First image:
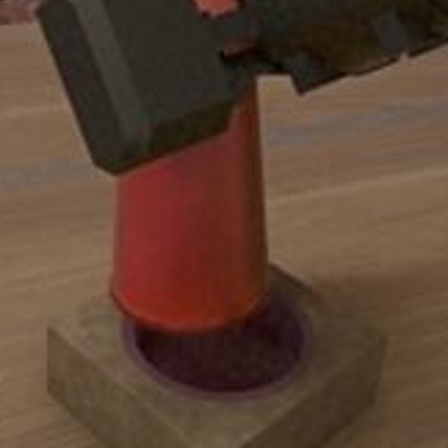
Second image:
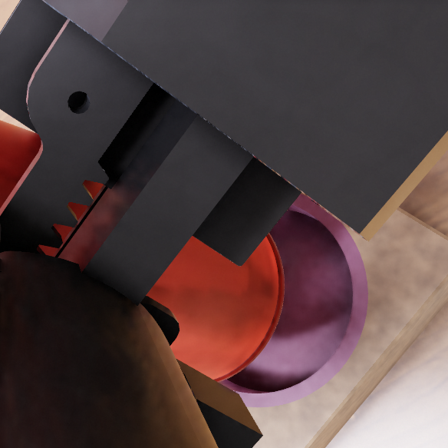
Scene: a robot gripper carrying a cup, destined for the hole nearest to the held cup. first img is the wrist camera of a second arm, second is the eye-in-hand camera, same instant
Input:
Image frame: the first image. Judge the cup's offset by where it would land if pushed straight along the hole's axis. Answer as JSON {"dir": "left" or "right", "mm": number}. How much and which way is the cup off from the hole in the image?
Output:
{"dir": "left", "mm": 15}
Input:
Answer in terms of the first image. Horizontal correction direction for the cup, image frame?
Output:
right
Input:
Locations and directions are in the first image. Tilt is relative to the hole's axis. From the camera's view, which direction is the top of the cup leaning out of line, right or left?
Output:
Left
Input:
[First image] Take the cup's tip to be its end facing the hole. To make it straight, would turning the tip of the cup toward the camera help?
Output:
No
